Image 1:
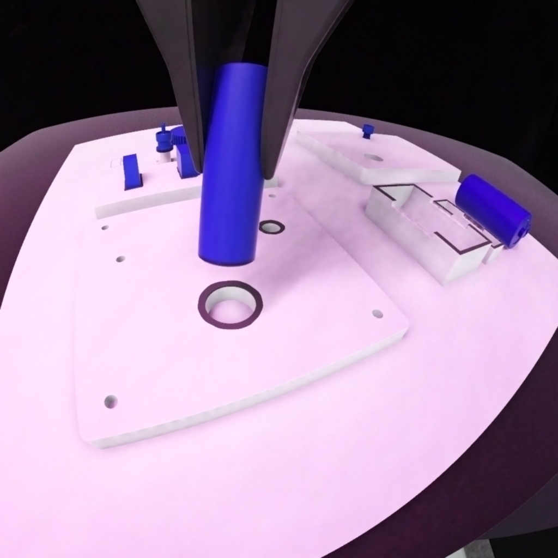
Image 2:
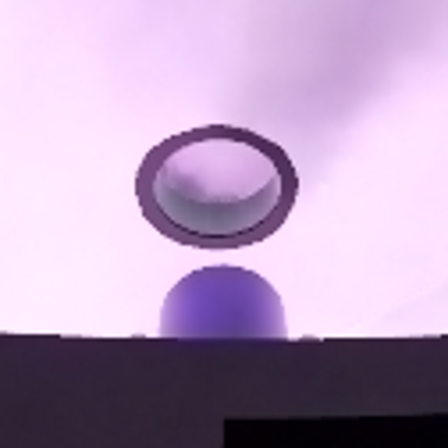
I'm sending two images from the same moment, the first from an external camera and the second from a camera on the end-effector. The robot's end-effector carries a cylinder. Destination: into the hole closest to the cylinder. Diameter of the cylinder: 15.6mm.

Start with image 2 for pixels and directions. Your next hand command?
Swing the cylinder's back end 20° away from the camera, pivoting on its leading end. Shift the cylinder 4 mm toward the camera. Then guide it straight in.
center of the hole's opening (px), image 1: (230, 303)
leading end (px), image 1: (226, 256)
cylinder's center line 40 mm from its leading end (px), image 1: (242, 105)
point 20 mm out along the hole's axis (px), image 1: (229, 256)
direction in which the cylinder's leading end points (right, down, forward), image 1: [-0.13, 0.91, 0.39]
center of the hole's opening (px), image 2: (217, 190)
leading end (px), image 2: (222, 319)
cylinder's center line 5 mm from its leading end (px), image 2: (222, 334)
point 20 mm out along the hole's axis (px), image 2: (219, 284)
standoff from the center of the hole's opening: 23 mm
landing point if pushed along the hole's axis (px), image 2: (220, 210)
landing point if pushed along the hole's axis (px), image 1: (228, 311)
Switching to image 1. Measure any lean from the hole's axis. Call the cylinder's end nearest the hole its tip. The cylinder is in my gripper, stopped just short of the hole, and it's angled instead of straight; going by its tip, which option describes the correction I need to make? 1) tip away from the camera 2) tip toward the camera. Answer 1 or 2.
1
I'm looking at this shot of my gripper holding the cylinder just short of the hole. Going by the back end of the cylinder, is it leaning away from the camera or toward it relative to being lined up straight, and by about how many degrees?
Away from the camera, 20°
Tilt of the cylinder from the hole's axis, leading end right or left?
left
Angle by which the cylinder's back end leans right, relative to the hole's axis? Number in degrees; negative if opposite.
5
